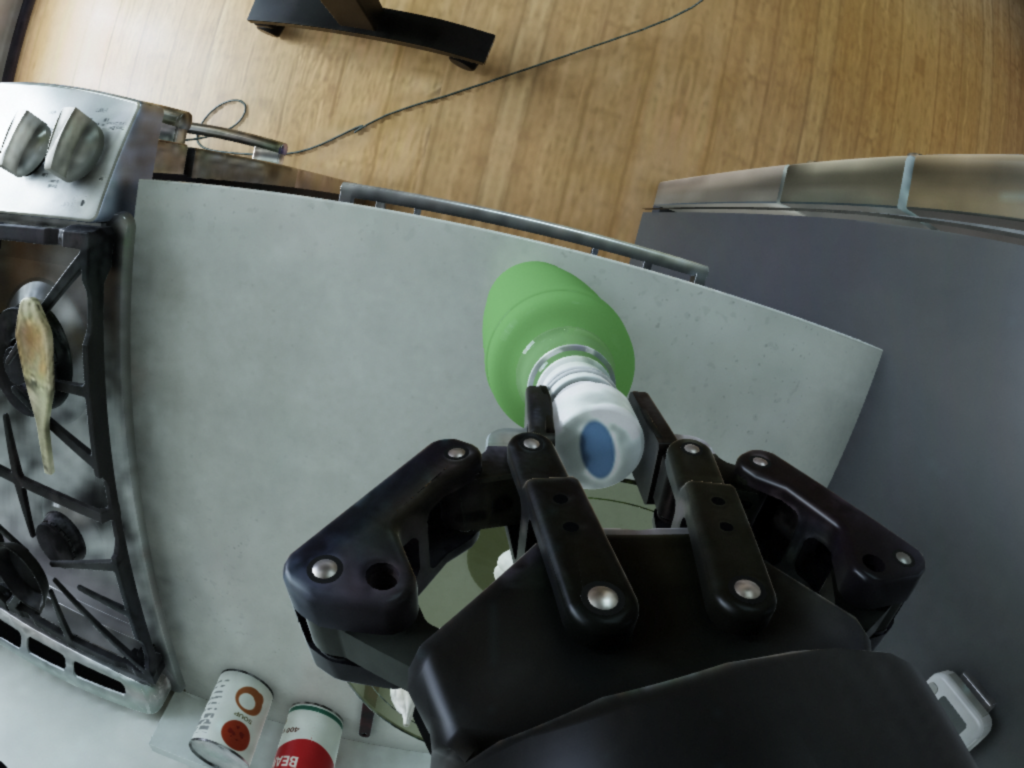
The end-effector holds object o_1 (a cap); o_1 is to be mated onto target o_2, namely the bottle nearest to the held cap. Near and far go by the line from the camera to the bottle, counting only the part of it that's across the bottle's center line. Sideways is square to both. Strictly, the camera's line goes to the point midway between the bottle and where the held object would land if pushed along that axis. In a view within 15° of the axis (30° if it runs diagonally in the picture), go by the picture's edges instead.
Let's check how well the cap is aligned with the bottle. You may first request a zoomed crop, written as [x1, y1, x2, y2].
[510, 350, 650, 490]
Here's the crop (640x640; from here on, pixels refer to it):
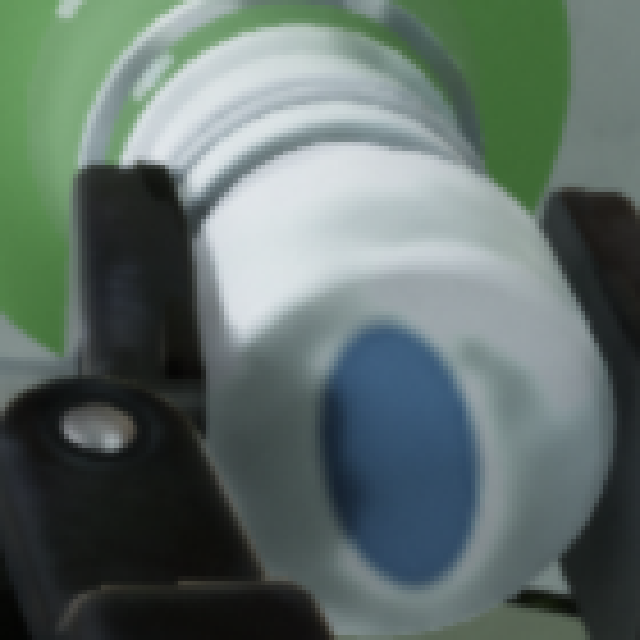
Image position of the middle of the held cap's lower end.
(363, 340)
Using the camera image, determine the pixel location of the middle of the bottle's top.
(336, 287)
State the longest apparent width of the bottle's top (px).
353 px
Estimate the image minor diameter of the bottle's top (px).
320 px
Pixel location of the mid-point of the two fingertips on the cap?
(342, 299)
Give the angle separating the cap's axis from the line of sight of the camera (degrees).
29°
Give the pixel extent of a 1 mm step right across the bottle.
13.8
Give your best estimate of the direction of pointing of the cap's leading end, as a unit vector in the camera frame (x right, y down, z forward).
[-0.01, -0.39, 0.92]
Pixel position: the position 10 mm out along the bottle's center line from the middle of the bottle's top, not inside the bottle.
(362, 341)
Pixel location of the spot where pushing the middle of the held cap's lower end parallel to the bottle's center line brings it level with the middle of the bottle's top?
(353, 321)
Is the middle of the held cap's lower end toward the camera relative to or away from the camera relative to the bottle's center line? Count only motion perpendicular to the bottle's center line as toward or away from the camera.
away
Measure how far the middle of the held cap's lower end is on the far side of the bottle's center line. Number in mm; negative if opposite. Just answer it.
3.1
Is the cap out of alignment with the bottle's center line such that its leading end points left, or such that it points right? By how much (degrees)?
right, 4°
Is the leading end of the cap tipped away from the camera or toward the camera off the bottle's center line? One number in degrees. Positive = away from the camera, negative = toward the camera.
-2
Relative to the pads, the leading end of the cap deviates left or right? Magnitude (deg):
0°
